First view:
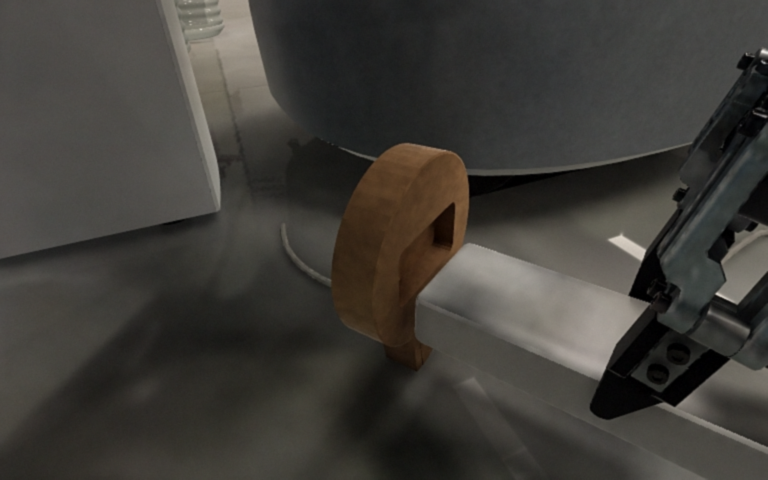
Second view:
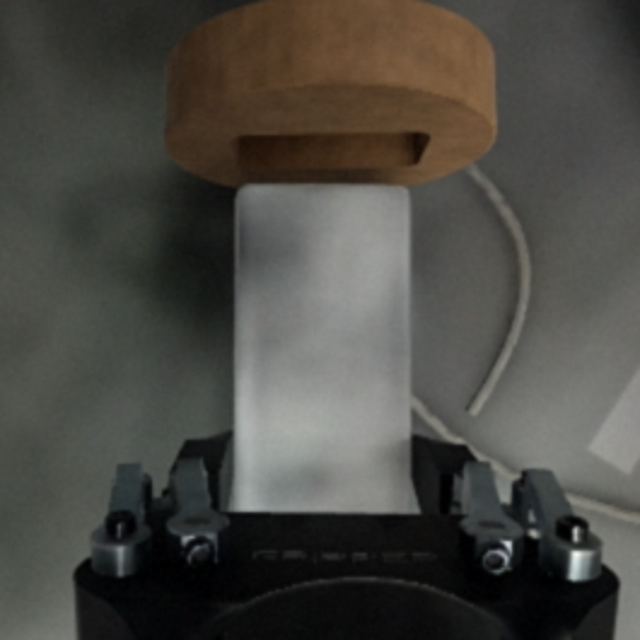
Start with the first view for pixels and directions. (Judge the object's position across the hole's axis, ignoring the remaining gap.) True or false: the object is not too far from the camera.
False
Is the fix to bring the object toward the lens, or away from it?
Toward the lens, 10.4 mm.
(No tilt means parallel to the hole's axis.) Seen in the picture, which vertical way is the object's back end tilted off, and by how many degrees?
Down, 1.8°
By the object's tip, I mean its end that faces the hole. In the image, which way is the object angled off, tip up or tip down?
Tip up
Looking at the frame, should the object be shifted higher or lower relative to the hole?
Higher
